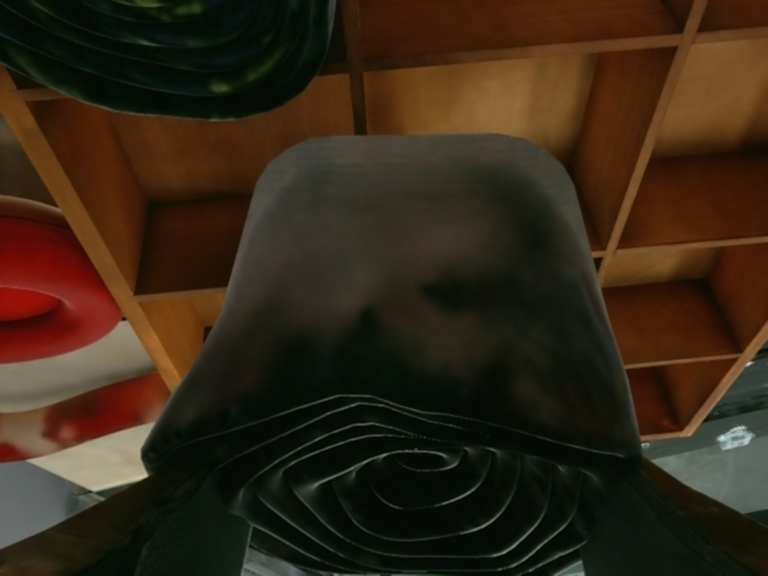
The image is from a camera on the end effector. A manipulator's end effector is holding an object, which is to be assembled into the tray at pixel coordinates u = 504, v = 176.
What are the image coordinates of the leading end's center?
(411,261)

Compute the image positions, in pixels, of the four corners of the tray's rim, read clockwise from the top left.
(362,71), (679,43), (606,251), (377,273)

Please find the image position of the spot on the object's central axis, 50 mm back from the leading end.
(409,428)

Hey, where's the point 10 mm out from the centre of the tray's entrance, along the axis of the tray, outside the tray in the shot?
(511,200)

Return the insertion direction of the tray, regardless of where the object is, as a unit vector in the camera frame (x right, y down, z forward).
[-0.09, -0.79, 0.60]

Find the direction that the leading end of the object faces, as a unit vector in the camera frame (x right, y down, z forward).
[0.03, -0.74, 0.67]

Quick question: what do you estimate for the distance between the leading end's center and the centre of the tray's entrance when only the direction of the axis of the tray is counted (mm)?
33.1 mm

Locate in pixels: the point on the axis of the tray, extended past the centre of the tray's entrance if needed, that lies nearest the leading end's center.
(529,260)

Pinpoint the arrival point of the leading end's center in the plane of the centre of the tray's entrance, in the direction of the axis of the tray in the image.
(397,175)

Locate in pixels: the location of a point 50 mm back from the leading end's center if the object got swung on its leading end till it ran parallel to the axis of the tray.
(438,437)

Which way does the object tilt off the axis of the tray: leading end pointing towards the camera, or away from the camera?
away

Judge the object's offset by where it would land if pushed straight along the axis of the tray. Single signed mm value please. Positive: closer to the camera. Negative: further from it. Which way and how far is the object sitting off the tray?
11.1

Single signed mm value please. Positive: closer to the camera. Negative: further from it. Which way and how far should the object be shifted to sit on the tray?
-11.1

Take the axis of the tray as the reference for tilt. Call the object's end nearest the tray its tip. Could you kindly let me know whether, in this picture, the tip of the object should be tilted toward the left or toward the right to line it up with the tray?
The tip should be tilted toward the left.

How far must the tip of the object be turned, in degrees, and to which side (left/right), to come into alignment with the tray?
6 degrees, left
